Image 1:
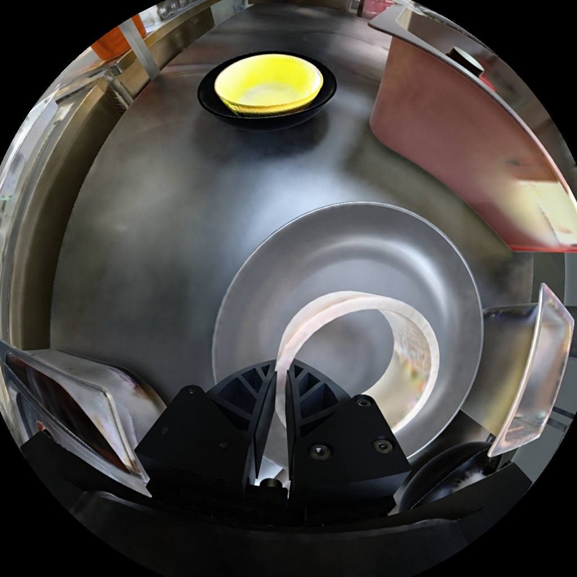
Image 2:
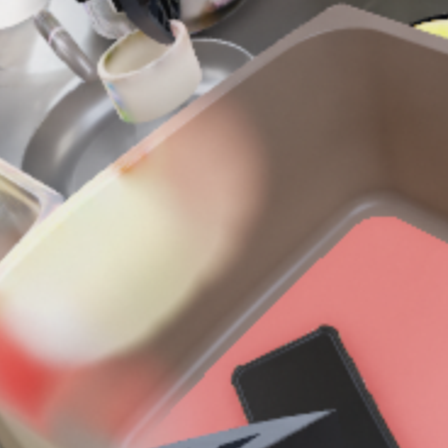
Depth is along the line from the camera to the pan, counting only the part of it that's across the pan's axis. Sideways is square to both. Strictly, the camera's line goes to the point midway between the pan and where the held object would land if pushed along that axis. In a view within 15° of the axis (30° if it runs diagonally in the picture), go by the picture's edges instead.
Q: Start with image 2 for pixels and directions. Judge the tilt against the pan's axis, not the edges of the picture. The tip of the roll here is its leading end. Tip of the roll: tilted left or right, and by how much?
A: Right by 2°
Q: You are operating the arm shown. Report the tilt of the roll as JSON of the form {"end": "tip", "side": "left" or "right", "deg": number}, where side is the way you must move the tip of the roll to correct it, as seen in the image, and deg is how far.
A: {"end": "tip", "side": "left", "deg": 2}
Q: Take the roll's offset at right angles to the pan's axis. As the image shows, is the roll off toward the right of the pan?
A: Yes
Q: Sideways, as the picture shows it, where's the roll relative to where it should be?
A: Too far right
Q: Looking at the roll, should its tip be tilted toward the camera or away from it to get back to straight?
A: away
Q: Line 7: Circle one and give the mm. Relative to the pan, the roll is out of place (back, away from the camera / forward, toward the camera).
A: Back, away from the camera, 13.2 mm
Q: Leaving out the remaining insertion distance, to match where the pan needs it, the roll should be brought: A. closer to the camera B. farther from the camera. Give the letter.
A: A
